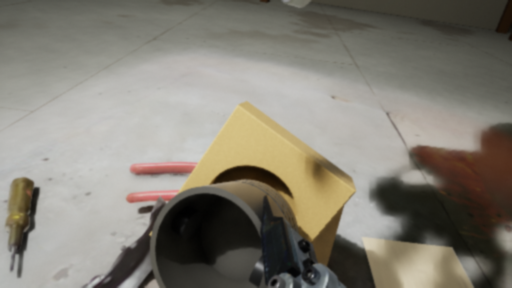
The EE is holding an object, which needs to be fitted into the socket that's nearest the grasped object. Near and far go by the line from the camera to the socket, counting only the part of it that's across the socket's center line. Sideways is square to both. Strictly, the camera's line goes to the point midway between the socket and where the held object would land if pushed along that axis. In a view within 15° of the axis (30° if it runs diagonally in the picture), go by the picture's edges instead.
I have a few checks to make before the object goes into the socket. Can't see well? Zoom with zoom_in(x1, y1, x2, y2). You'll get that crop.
zoom_in(180, 98, 370, 288)
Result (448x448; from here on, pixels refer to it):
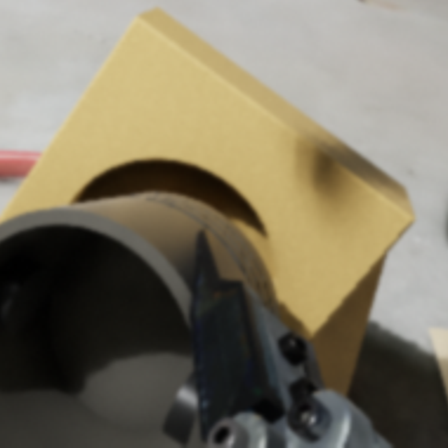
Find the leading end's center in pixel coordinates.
[160, 316]
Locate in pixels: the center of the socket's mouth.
[161, 267]
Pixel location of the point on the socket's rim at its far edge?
[119, 359]
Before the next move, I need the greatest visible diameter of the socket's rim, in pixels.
226 px
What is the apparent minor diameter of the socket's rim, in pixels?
207 px
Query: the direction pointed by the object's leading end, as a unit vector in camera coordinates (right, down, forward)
[0.35, 0.03, 0.94]
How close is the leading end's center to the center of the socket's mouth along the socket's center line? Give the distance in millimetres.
26 mm
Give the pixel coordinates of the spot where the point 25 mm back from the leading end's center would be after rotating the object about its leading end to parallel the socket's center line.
[137, 366]
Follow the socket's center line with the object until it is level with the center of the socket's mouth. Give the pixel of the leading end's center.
[178, 275]
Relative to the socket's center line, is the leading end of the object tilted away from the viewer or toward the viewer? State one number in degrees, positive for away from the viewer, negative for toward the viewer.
7
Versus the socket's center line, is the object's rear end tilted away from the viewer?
No
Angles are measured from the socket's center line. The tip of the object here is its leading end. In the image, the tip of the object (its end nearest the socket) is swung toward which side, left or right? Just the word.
right
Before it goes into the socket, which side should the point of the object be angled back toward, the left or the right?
It should be angled back toward the left.
